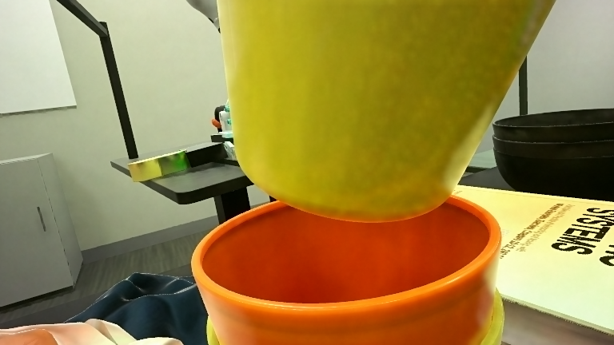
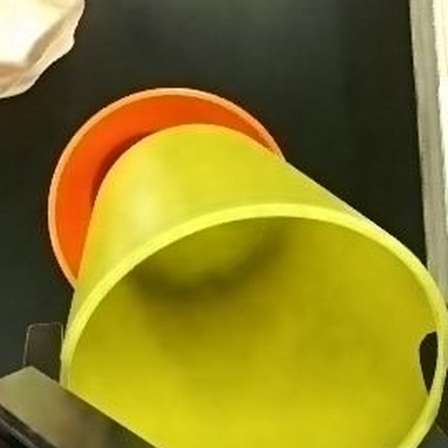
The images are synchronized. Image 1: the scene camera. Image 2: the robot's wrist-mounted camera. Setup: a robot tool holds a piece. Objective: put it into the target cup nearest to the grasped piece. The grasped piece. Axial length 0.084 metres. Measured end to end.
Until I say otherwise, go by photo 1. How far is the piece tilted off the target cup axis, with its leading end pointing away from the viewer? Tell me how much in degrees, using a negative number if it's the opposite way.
+14

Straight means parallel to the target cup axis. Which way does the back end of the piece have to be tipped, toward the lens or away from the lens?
Away from the lens

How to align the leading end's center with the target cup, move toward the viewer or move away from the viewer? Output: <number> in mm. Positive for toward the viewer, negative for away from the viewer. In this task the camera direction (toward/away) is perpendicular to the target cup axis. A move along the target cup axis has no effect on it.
+3.6

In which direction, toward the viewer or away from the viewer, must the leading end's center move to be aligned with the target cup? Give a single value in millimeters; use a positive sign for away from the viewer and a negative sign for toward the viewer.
-3.6

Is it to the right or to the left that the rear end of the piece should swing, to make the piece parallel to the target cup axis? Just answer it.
Left

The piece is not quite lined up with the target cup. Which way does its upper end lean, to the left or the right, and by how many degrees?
To the right, 15°

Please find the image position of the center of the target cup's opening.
[338, 224]

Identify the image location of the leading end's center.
[341, 172]

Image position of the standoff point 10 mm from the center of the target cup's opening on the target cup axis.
[333, 189]

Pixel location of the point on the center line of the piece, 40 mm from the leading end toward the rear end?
[369, 13]

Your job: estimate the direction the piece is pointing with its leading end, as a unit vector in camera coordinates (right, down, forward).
[-0.12, 0.89, 0.43]

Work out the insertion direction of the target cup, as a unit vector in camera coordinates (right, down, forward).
[0.14, 0.97, 0.20]

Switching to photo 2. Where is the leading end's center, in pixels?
[189, 211]

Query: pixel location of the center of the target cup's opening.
[172, 213]

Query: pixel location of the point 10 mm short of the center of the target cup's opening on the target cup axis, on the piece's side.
[174, 215]

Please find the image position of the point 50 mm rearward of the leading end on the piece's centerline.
[222, 299]

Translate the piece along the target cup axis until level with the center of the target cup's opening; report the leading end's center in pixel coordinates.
[185, 208]

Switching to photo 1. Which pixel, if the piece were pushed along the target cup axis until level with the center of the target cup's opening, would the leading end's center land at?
[346, 218]

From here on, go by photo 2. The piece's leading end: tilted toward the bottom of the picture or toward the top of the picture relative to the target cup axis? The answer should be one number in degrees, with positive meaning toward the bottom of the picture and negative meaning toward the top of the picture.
-20

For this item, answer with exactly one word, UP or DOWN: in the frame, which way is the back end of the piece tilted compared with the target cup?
DOWN

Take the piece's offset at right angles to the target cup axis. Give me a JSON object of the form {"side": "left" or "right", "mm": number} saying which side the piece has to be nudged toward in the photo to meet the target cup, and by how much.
{"side": "left", "mm": 4.2}

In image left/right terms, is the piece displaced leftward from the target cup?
No
